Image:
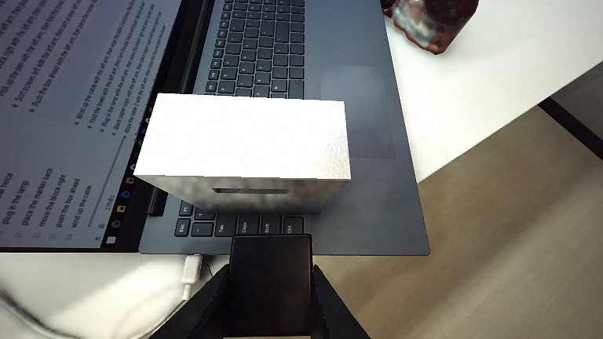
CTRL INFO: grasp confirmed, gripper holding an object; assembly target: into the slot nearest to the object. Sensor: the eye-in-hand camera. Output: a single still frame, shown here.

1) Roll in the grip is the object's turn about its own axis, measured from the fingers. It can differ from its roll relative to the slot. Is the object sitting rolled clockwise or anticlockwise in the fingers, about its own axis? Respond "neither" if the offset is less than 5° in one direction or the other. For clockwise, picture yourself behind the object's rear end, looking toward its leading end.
neither
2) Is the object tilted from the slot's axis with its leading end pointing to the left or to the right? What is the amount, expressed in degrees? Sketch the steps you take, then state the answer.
Leading end at (273, 234)
30 mm back along its center line: (269, 306)
If it were straight, that would be at (269, 305)
The difference has a component of 0.3 px to the left
At about 2.3 px/mm, that's 0.3 / 2.3 = 0.1 mm
Its rear end leans asin(0.1 / 30) = 0° that way
Answer: 0°
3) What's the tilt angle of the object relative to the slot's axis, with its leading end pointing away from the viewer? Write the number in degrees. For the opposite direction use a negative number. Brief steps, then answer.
If it were straight, the object would be seen about 86° from end-on
It's seen about 83° from end-on
Its rear end leans 86 - 83 = 3° toward the viewer, so its leading end points away from the viewer
Answer: 3
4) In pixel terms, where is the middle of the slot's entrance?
(252, 191)
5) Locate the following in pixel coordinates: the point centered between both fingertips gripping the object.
(272, 273)
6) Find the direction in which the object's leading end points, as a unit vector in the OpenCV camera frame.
[-0.01, -0.91, 0.41]
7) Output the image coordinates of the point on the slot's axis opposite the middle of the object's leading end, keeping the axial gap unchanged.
(248, 234)
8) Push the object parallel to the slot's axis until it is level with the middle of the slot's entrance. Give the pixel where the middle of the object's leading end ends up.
(275, 192)
